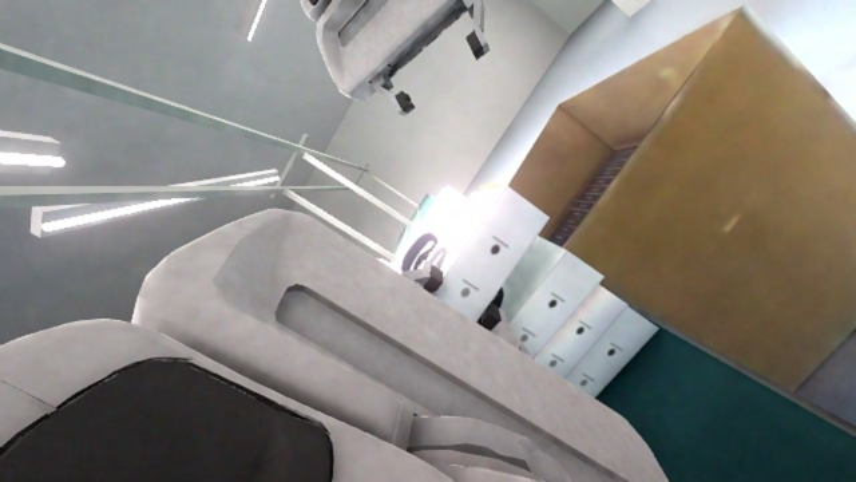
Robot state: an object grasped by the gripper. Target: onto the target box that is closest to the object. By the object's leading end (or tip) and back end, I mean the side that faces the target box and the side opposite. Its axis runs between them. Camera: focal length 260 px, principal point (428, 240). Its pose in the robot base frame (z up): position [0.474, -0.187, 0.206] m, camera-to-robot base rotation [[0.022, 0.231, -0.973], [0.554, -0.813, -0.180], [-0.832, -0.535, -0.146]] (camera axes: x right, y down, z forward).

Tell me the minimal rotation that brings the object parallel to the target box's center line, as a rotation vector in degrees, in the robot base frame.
[1, 0, 0]

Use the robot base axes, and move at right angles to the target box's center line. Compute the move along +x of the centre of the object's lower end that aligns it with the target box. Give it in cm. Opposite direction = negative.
-1.7

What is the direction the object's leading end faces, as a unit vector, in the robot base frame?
[0.00, -0.02, -1.00]

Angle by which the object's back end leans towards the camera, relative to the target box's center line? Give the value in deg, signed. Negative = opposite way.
0

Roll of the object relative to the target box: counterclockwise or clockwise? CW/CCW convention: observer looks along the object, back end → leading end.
counterclockwise

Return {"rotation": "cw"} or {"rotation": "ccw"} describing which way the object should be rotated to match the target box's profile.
{"rotation": "cw"}

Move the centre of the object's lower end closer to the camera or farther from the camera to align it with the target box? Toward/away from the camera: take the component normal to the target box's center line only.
farther

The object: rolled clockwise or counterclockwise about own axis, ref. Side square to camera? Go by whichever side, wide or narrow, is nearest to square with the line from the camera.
clockwise
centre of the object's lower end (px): (460, 301)
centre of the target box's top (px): (480, 313)
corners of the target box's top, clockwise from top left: (521, 227), (567, 249), (430, 420), (427, 352)
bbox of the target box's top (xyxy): [427, 227, 567, 420]
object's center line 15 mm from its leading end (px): (445, 291)
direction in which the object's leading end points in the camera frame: [0.82, 0.55, 0.15]
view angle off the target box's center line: 64 deg
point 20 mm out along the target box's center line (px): (461, 301)
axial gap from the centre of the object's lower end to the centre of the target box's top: 2.8 cm
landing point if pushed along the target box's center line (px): (489, 319)
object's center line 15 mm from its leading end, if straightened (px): (444, 292)
